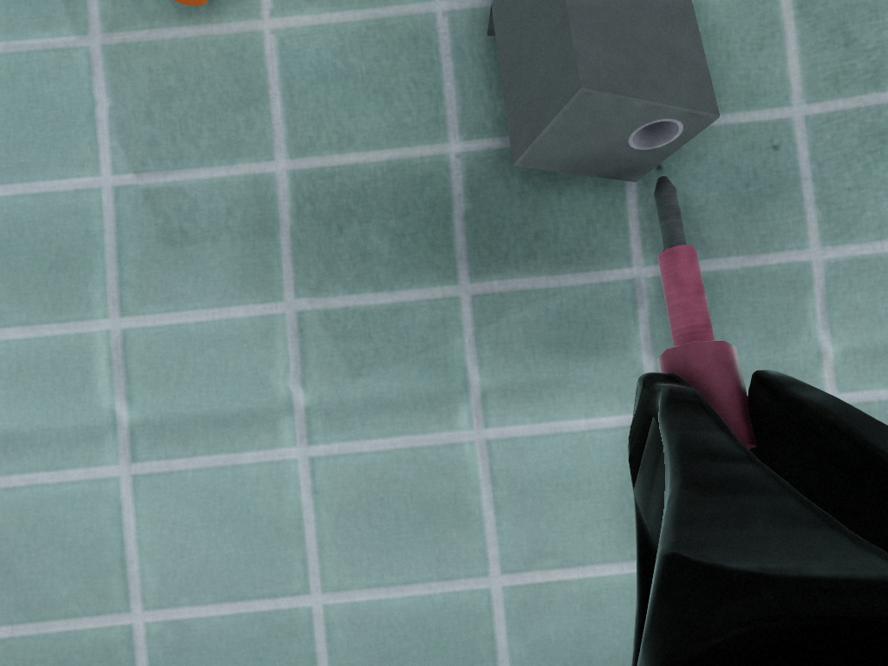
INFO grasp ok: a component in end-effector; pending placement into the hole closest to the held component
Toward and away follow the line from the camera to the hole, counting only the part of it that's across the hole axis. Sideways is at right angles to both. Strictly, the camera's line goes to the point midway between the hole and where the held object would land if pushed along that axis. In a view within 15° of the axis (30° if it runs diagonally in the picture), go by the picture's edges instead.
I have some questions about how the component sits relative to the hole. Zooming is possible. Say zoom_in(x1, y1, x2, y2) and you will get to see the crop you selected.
zoom_in(600, 90, 820, 310)
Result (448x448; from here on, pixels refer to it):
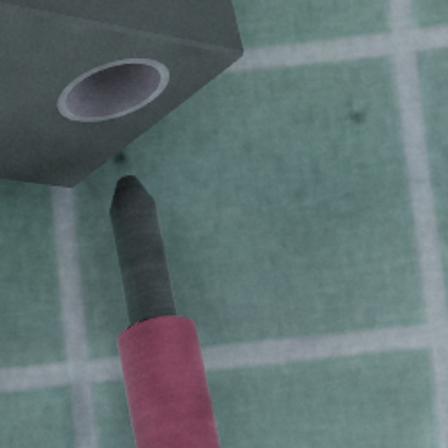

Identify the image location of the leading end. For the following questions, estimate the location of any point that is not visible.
[126, 179]

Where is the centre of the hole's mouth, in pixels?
[112, 91]

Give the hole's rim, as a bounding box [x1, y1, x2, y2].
[65, 63, 160, 117]

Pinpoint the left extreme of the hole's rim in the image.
[65, 105]

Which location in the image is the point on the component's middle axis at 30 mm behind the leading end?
[173, 424]

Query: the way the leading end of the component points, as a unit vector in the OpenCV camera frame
[-0.03, -0.94, 0.35]

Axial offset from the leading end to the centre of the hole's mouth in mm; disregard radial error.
5 mm

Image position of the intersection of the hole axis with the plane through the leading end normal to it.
[122, 136]

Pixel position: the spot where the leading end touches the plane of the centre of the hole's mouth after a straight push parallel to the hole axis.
[117, 136]

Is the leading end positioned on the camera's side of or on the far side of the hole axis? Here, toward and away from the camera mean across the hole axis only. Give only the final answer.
far side

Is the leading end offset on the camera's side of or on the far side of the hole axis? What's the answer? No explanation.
far side

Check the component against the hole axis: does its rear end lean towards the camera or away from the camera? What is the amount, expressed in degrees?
towards, 6 degrees

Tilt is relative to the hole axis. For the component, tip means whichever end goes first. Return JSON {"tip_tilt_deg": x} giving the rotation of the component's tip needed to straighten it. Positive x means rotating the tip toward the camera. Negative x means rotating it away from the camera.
{"tip_tilt_deg": 6}
